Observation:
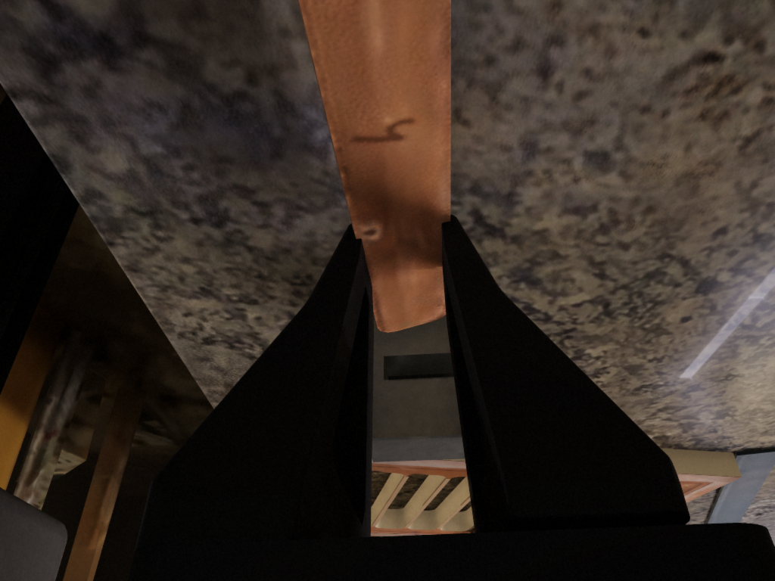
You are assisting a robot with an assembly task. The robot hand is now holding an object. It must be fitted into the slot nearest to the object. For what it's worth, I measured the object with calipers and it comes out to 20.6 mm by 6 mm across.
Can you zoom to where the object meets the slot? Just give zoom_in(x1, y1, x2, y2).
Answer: zoom_in(220, 80, 630, 490)
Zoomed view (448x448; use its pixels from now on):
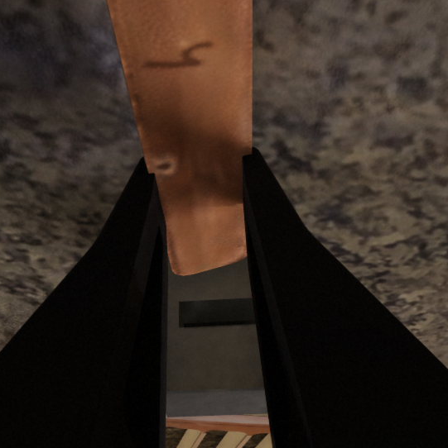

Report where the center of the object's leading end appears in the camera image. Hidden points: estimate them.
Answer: x=209, y=258

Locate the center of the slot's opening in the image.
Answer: x=218, y=312

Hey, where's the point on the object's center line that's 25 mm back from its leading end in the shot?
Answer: x=203, y=206

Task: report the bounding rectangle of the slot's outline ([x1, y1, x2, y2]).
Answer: [178, 297, 258, 327]

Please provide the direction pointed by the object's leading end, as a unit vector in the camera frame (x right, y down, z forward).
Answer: [0.09, 0.50, 0.86]

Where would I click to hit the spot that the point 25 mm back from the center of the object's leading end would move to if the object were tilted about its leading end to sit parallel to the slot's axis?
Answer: x=202, y=199

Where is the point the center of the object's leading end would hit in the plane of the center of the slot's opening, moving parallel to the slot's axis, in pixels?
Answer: x=216, y=313

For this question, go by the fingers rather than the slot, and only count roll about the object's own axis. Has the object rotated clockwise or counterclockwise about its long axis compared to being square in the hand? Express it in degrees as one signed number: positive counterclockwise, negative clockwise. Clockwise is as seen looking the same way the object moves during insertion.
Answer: +13.1

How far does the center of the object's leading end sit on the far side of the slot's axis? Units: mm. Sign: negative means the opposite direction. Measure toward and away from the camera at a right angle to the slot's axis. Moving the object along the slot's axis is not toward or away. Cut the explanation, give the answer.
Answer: -0.4

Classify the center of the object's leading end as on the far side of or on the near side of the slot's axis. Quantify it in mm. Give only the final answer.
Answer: 0.4 mm to the near side

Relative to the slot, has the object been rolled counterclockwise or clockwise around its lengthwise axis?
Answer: counterclockwise

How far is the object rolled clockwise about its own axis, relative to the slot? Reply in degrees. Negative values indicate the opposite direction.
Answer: -13.9

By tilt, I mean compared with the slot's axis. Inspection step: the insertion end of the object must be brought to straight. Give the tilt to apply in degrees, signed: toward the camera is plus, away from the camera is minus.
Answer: 4.7°
